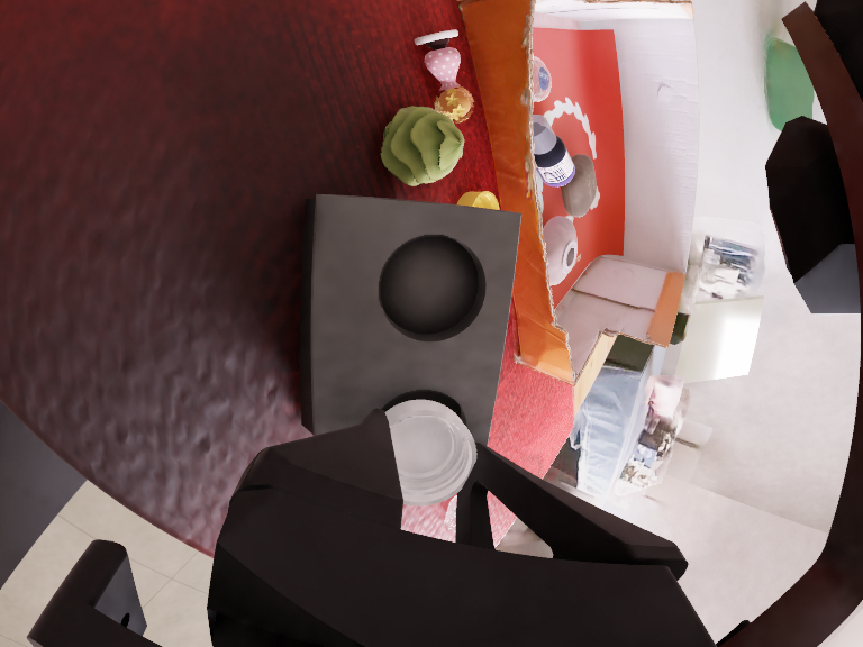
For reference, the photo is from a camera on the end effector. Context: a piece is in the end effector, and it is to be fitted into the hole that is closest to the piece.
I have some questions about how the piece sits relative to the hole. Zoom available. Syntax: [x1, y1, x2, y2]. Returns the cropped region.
[310, 300, 510, 500]
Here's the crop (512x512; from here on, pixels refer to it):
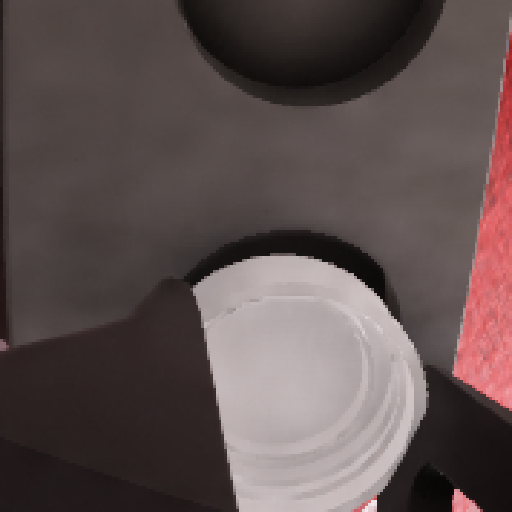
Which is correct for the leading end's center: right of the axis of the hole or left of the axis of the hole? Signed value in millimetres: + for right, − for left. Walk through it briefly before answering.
Leading end at (277, 366), hole at (281, 340)
Gap along the axis ≈ 6.2 mm
Pushed straight in, it lands at (270, 342)
Its miss has a component of 11.1 px left
Scale that way ≈ 7.11 px/mm
Offset = 11.1 / 7.11 = 1.6 mm
=> -1.6
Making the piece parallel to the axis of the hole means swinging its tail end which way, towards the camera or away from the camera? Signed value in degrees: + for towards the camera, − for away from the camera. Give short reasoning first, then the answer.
If it were straight, the piece would be seen about 35° from end-on
It's seen about 26° from end-on
Its tail end leans 35 - 26 = 9° towards the camera, so its leading end points away from the camera
=> -9
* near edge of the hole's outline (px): (251, 235)
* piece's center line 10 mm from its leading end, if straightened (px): (289, 409)
